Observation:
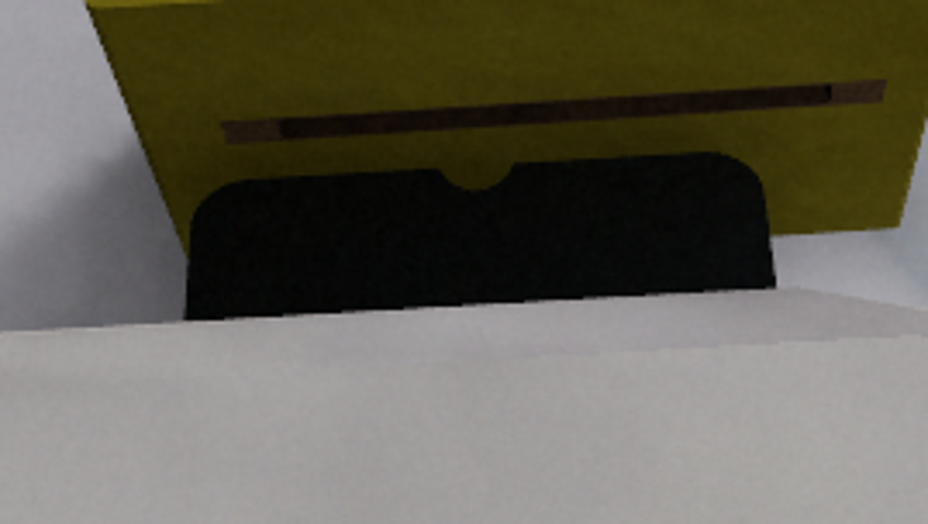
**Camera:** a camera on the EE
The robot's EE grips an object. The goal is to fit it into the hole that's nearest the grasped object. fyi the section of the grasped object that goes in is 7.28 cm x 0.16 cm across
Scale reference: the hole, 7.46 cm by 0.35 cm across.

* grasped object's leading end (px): [476, 170]
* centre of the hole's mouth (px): [555, 111]
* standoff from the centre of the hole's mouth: 13 mm
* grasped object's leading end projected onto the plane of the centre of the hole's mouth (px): [472, 95]
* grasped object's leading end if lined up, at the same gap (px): [561, 185]

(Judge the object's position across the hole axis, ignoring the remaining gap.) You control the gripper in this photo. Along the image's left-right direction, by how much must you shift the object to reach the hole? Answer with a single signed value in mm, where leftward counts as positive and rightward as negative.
-11 mm

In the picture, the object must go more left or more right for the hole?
More right

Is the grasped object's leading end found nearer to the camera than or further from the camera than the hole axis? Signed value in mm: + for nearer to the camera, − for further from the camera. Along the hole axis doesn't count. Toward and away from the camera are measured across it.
4

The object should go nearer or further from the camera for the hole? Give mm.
Further, 4 mm.

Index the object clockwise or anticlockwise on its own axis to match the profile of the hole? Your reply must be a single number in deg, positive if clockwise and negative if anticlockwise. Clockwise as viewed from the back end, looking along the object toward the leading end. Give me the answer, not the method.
1

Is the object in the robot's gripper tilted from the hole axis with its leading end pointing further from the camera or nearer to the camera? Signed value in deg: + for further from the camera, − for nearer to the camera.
1
